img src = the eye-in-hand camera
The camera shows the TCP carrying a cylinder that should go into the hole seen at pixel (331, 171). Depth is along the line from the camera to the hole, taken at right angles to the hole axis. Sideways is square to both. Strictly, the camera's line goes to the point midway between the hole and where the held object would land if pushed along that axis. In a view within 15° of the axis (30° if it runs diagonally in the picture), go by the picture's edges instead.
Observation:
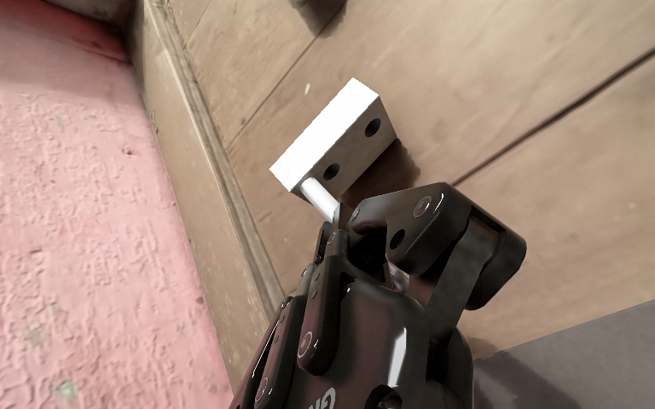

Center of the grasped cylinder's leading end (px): [307, 184]
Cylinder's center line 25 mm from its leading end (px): [332, 211]
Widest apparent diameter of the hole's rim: 21 px
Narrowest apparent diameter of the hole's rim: 11 px
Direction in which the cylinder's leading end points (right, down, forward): [-0.64, -0.67, 0.38]
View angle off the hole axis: 58°

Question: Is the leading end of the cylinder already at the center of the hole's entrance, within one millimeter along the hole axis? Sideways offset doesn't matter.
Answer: Yes
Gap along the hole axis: 1 mm
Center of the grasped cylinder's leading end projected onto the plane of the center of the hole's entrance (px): [306, 184]

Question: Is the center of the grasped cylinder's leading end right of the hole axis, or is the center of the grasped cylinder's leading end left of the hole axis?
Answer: Left

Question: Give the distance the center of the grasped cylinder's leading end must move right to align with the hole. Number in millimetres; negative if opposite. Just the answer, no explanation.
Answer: 17

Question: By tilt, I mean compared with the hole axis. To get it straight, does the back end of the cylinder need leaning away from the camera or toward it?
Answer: Toward the camera

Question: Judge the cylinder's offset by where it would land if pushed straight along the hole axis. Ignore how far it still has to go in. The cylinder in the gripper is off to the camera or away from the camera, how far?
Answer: To the camera, 11 mm.
